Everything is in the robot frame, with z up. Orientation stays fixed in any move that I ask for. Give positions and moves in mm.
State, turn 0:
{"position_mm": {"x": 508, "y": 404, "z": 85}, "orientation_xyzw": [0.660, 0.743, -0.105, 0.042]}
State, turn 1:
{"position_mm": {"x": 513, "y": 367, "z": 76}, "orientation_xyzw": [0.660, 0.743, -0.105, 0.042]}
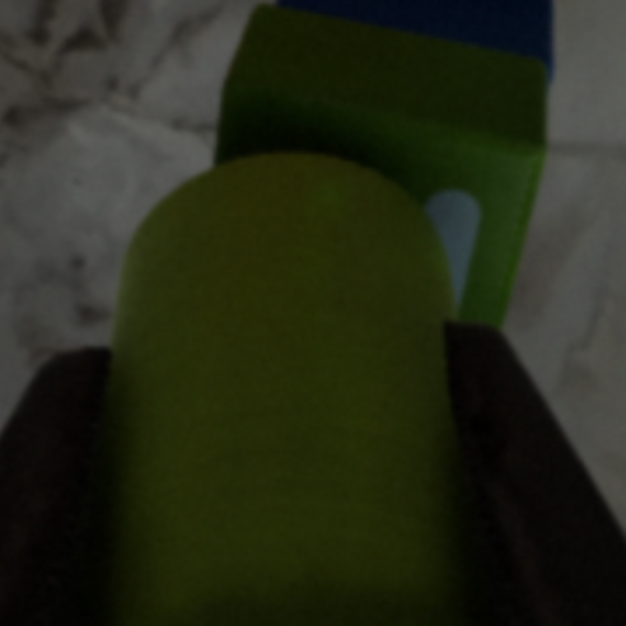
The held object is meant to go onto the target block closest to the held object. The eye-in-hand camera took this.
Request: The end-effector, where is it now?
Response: {"x": 513, "y": 367, "z": 76}
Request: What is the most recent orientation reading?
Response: [0.660, 0.743, -0.105, 0.042]
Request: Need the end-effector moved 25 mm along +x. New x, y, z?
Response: {"x": 538, "y": 367, "z": 76}
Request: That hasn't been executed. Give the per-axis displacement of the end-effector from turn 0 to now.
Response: {"x": 5, "y": -37, "z": -9}
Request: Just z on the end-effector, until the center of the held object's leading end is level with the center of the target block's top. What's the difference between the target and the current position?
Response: {"x": 0, "y": 0, "z": -5}
